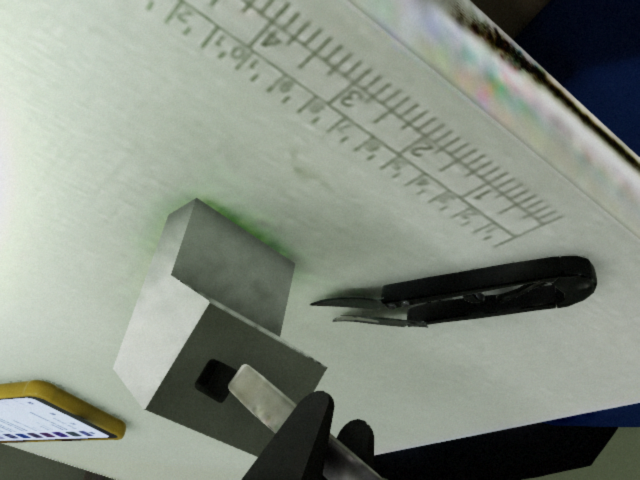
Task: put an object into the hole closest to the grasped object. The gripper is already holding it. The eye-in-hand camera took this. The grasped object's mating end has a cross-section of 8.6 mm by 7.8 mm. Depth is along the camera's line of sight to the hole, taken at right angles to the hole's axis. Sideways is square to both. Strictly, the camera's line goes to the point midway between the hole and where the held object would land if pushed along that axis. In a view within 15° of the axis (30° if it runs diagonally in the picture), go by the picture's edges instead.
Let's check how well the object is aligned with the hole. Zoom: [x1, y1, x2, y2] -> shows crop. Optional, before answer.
[150, 250, 320, 420]
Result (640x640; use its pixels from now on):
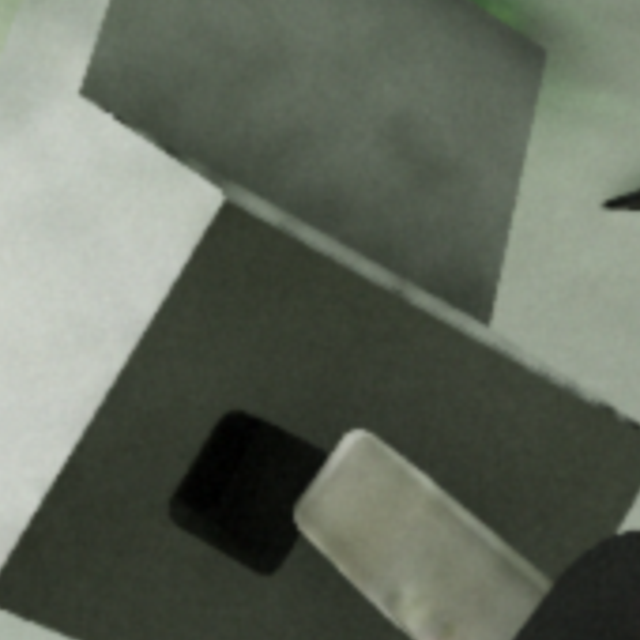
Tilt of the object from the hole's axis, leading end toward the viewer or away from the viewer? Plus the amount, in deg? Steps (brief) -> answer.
If it were straight, the object would be seen about 33° from end-on
It's seen about 32° from end-on
Its back end leans 33 - 32 = 1° toward the viewer, so its leading end points away from the viewer
So: Away, 1°
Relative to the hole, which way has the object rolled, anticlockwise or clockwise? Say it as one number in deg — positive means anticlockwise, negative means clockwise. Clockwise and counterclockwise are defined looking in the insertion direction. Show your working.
Across its leading end, its midline runs from (297, 526) to (368, 430)
Matched to the hole, that would run from (302, 529) to (363, 427)
So it's rolled about 7° clockwise
So: -7
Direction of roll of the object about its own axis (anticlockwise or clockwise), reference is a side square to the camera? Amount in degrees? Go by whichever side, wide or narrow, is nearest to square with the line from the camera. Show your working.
Across its leading end, its midline runs from (297, 526) to (368, 430)
Square to the camera, that would run from (294, 523) to (371, 433)
So it's rolled about 5° anticlockwise
So: Anticlockwise, 5°
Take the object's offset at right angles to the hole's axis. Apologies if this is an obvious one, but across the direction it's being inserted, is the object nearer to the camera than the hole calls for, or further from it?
nearer
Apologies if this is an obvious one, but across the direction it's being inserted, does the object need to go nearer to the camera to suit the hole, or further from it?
further
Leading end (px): (333, 478)
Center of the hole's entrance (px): (251, 492)
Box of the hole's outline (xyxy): [169, 411, 333, 575]
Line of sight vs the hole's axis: 32°
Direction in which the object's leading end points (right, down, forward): [-0.51, -0.17, 0.85]
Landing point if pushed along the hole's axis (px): (245, 404)
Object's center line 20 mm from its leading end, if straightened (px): (475, 598)
